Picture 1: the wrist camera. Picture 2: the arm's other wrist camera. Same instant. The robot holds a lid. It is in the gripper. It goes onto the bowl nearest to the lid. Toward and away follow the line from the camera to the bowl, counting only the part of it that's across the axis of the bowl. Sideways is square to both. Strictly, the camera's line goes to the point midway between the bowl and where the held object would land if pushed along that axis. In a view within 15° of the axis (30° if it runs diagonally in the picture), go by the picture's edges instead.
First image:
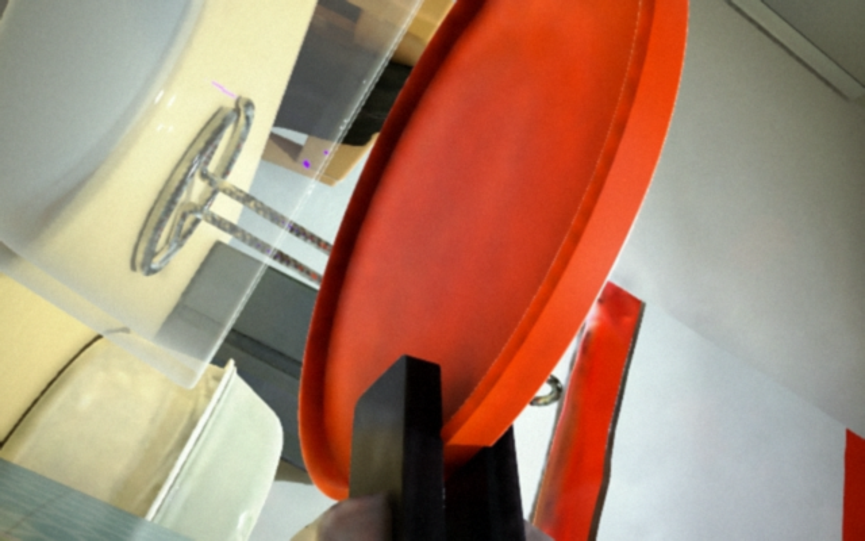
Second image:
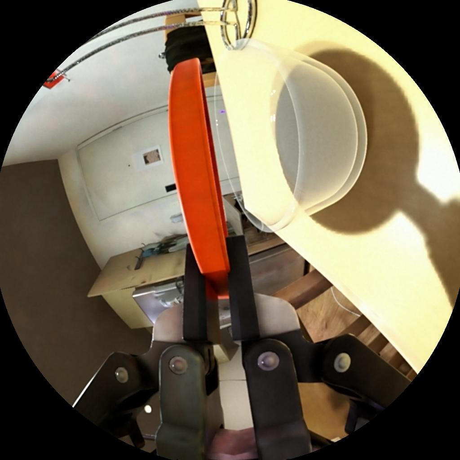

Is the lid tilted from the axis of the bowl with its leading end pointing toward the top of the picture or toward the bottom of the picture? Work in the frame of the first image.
Down
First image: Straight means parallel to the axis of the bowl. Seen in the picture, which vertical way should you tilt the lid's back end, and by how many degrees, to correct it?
Down, 7°
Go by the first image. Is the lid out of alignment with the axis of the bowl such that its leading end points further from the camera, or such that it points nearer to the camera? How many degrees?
Nearer, 8 deg
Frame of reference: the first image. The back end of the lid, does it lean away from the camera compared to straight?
Yes
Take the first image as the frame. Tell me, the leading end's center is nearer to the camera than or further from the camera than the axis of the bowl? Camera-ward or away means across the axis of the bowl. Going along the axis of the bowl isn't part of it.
Nearer
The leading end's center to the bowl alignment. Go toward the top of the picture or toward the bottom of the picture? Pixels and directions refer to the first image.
Down
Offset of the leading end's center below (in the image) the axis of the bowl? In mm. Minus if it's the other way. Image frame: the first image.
-7
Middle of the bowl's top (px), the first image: (327, 161)
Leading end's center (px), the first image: (417, 186)
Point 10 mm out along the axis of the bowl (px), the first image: (356, 179)
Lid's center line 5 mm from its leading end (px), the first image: (433, 194)
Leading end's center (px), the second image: (218, 177)
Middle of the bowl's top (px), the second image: (238, 137)
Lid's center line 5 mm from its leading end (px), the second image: (211, 178)
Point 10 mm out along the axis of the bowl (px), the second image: (226, 139)
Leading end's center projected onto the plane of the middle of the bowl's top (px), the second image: (248, 170)
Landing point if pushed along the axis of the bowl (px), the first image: (340, 138)
